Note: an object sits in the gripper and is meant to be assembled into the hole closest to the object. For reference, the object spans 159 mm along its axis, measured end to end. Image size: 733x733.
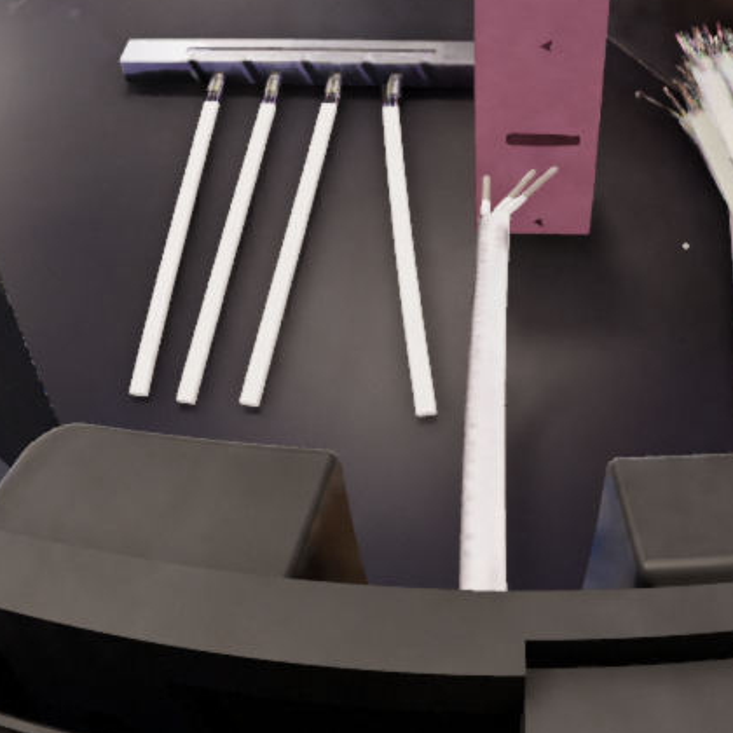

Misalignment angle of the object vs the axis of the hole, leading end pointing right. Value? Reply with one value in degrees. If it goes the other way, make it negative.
-1

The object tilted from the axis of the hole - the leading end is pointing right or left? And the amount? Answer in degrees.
Left, 1 degree

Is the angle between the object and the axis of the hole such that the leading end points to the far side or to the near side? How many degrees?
0 degrees

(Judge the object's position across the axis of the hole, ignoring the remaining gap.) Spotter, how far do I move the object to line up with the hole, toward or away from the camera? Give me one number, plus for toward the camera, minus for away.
-8.1 mm

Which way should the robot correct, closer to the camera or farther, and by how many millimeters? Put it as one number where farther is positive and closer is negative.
+8.1 mm

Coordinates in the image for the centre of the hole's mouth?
x=543, y=140

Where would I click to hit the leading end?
x=520, y=173

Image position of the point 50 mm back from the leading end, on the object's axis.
x=522, y=284

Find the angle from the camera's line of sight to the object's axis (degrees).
35 degrees

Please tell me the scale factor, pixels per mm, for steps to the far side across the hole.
2.4

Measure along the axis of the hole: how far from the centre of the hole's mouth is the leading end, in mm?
31.0 mm

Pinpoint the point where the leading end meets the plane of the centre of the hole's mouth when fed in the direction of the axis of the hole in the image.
x=520, y=120

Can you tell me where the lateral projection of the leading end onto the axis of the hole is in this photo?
x=545, y=194
